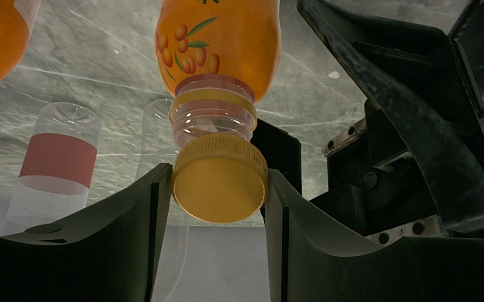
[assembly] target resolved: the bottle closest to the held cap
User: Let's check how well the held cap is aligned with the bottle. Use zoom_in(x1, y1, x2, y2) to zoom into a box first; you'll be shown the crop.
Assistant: zoom_in(130, 60, 310, 240)
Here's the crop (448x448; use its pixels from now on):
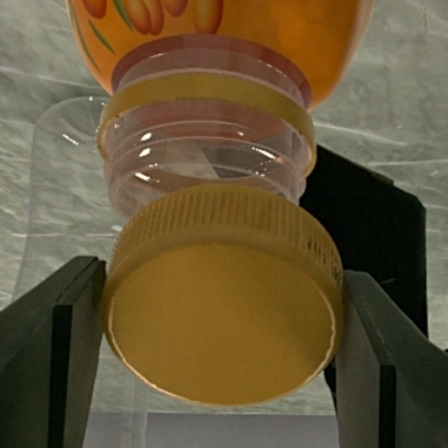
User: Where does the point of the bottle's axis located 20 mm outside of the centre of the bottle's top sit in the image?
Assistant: (195, 311)
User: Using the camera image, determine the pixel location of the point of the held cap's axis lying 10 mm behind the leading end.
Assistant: (222, 318)
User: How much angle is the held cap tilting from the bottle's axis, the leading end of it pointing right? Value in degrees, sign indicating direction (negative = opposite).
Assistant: 2
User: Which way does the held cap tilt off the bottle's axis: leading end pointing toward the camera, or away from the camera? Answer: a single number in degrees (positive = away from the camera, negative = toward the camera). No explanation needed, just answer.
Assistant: 29
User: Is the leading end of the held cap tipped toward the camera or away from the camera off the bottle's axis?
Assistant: away
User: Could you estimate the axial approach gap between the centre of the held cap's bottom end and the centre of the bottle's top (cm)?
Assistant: 1.37 cm
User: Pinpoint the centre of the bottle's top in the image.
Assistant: (203, 206)
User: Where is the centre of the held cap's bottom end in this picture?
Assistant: (226, 278)
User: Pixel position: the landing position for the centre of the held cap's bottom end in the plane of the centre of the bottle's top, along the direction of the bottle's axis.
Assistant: (230, 207)
